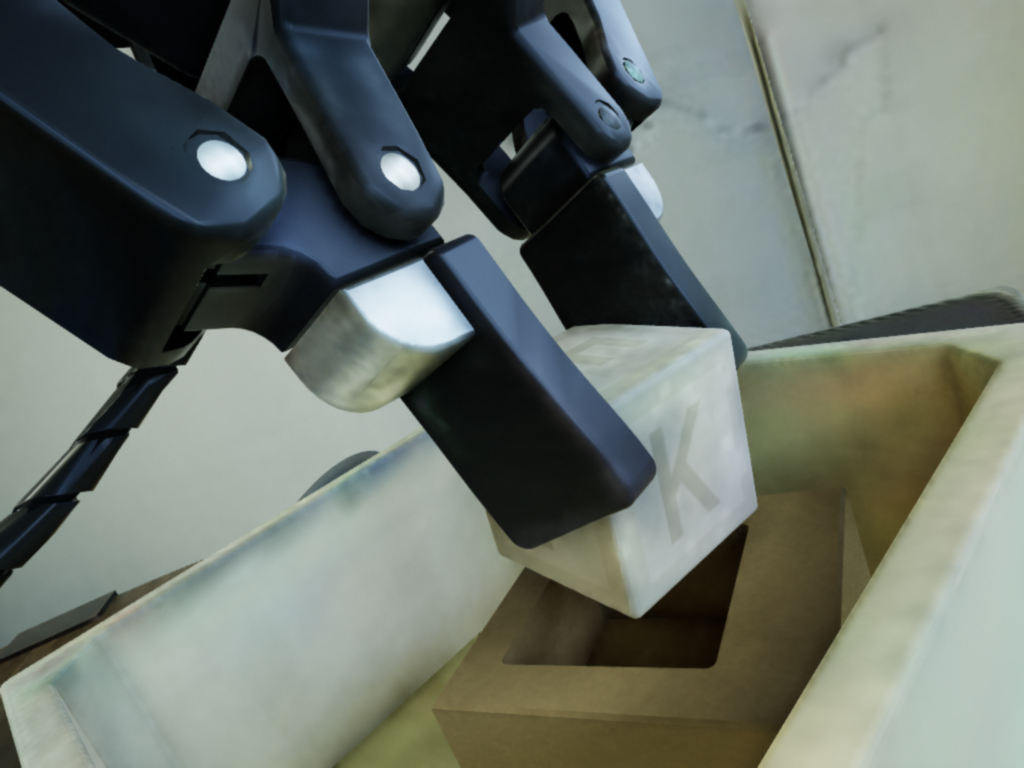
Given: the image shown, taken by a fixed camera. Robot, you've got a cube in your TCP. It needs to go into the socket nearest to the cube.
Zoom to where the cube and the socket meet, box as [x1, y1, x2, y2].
[370, 218, 920, 768]
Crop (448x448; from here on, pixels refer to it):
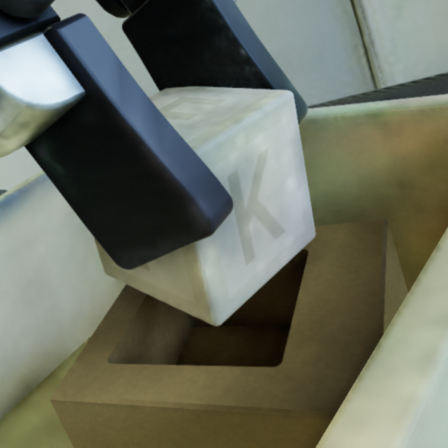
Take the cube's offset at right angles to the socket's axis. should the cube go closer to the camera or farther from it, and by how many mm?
closer to the camera, 5.9 mm
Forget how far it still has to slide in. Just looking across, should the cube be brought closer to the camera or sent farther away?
closer
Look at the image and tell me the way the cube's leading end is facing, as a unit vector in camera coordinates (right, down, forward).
[0.25, 0.91, 0.32]
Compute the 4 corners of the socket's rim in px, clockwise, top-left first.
(166, 261), (309, 248), (280, 367), (105, 363)
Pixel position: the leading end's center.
(207, 257)
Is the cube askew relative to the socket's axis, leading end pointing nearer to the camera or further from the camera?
Further
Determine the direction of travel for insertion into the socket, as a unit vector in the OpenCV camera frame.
[0.36, 0.90, 0.24]
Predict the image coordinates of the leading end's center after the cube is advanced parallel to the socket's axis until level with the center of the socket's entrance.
(217, 283)
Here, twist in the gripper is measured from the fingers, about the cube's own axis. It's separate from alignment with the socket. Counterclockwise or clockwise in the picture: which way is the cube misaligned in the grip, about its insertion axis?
clockwise
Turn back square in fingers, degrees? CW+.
-14°
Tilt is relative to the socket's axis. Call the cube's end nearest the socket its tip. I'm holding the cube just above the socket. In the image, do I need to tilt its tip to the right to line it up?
Yes
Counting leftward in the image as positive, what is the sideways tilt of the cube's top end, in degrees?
-6°
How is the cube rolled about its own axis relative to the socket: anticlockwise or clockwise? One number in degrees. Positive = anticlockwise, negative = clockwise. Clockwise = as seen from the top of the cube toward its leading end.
-24
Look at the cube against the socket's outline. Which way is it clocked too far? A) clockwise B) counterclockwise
A
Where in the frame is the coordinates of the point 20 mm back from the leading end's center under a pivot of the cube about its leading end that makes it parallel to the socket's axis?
(173, 166)
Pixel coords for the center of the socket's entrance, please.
(211, 303)
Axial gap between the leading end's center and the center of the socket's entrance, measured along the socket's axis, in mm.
6.1 mm
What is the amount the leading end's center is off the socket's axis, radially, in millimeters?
6.3 mm
